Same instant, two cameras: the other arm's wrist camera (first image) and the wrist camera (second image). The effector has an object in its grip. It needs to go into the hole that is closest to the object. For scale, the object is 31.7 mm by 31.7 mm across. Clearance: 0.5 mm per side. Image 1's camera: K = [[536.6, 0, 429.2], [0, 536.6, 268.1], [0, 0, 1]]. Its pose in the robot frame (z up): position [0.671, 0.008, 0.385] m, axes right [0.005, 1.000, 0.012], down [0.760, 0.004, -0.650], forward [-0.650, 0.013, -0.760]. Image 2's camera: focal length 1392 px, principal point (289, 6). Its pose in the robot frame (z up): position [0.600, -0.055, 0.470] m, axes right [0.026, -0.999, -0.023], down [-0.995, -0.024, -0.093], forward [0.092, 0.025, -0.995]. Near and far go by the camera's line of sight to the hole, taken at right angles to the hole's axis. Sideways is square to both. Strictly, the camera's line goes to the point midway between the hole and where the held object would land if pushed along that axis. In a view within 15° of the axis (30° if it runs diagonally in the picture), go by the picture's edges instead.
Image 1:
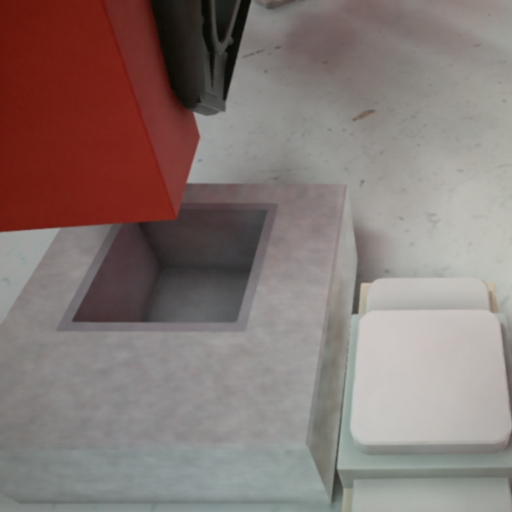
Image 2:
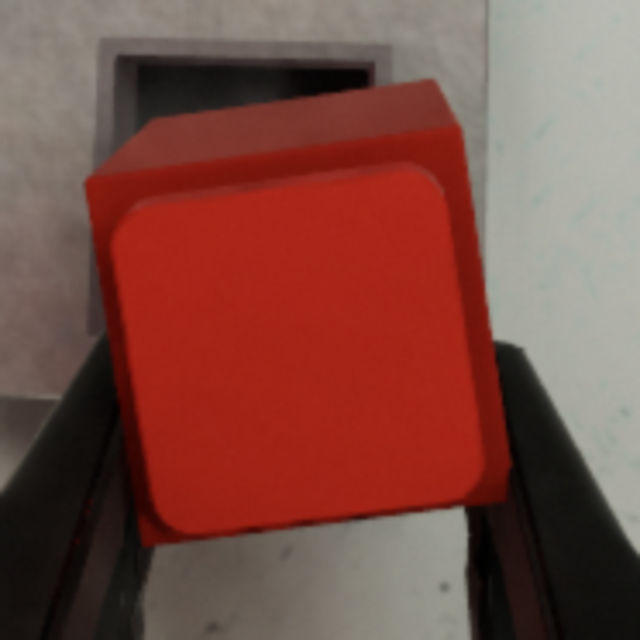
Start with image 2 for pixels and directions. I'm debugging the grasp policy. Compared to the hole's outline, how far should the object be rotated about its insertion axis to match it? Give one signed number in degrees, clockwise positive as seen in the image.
10°
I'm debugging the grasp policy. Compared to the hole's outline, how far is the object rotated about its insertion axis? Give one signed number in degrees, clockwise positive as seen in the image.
-10°
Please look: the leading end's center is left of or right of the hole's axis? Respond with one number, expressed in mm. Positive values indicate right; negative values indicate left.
+9.1
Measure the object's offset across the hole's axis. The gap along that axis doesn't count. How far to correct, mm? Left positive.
9.1 mm
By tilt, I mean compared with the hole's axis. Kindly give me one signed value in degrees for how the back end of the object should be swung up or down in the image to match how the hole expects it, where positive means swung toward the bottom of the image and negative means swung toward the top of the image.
-8°
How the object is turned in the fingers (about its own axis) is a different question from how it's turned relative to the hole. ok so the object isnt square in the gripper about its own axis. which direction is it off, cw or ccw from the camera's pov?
ccw
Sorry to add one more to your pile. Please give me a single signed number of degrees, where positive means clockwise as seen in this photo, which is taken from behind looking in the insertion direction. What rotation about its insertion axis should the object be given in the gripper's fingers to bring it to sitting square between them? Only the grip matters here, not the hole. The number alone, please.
10
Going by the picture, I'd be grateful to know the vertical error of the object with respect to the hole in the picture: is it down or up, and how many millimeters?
Down, 4.9 mm
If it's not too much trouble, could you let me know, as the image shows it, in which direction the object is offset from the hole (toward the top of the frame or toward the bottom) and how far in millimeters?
Toward the bottom of the frame, 4.9 mm
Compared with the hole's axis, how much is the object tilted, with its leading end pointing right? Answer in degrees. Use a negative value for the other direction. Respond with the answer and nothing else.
+2
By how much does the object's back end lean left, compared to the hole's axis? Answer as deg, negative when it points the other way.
+2
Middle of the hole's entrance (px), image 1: (178, 260)
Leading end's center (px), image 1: (105, 179)
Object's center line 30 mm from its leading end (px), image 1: (37, 17)
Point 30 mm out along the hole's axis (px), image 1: (120, 148)
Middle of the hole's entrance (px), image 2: (241, 188)
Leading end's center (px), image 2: (314, 239)
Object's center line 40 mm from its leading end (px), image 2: (298, 346)
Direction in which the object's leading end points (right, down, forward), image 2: [0.05, -0.05, 1.00]
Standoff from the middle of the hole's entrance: 19.0 mm
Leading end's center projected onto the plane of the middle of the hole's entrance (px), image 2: (314, 228)
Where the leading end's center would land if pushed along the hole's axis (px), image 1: (143, 245)
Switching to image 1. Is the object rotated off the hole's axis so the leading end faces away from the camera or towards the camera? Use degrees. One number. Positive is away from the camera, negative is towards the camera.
-6
